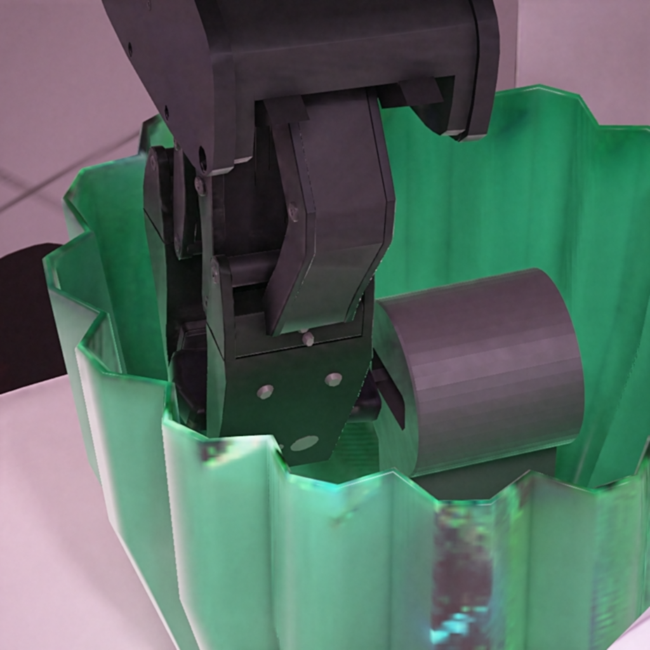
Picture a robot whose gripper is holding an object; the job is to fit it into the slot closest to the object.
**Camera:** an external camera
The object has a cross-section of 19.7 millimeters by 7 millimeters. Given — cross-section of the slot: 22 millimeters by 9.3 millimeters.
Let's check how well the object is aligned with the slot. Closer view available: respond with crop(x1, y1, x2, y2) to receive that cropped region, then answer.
crop(120, 210, 430, 520)
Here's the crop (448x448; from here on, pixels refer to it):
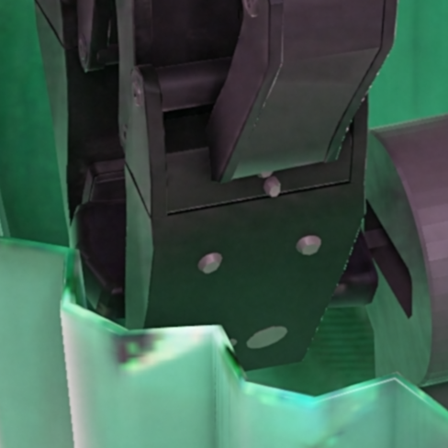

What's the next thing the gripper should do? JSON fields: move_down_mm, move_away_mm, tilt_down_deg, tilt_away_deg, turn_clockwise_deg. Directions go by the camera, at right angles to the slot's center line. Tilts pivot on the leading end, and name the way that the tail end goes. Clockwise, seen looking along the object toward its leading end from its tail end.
{"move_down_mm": 2.5, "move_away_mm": -3.8, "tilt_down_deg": 8, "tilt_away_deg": 7, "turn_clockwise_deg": -13}

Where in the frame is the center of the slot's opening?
(387, 258)

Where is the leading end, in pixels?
(362, 247)

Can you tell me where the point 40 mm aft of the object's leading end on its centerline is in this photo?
(108, 259)

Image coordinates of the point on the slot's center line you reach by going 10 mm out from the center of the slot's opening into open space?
(324, 272)

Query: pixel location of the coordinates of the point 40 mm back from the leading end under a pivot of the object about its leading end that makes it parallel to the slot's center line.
(105, 300)

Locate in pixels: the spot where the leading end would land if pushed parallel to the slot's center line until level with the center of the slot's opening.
(377, 244)

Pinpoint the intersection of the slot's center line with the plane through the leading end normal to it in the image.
(371, 262)
